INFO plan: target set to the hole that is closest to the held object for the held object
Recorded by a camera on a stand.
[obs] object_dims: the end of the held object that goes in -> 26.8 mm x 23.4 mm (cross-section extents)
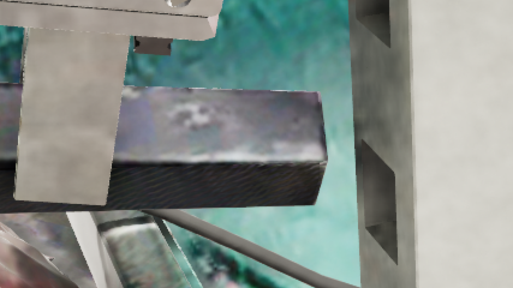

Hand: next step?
Tilt the held object's rear end 11° toward the bottom of the picture and 8° toward the viewer, pivoting on its leading end. Turn it 39° anticlockwise, as seen from its rear end. Shift the held object 16.9 mm toward the bottom of the picture and 7.5 mm toward the viewer. Then guide it straight in.
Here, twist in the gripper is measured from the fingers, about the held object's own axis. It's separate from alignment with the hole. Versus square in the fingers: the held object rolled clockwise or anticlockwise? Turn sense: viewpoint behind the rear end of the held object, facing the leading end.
Clockwise
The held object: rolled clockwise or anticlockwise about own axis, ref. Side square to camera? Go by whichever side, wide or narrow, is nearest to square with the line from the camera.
Anticlockwise
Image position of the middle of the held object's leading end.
(319, 149)
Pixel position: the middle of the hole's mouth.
(379, 201)
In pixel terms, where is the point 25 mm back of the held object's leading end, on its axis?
(227, 148)
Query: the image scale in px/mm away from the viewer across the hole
1.2
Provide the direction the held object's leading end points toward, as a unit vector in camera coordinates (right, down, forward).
[1.00, 0.00, 0.09]
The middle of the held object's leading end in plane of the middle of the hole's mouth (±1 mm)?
No
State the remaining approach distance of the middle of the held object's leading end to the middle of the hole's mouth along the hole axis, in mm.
11.2 mm
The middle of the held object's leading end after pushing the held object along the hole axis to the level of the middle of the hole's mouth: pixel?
(358, 141)
